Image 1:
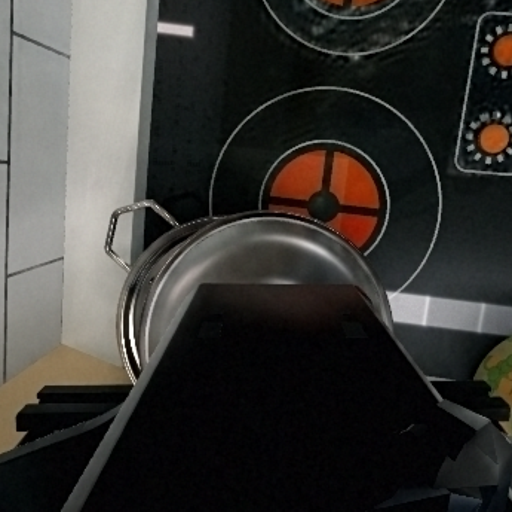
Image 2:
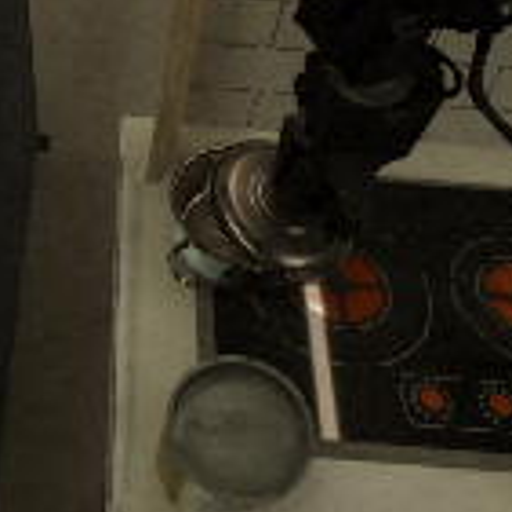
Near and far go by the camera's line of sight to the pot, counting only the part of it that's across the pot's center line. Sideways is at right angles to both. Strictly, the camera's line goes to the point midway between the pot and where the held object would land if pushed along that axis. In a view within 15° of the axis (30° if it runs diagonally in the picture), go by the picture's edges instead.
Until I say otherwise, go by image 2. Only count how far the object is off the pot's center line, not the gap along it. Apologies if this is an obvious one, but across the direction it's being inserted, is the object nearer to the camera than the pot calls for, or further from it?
nearer

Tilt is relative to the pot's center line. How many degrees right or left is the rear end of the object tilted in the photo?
14° right.

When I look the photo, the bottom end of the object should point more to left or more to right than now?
right

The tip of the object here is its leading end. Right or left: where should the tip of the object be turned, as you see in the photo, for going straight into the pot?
right

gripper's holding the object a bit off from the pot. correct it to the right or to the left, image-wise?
to the left

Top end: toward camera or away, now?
toward

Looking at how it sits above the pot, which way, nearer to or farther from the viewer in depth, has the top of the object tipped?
Toward the viewer
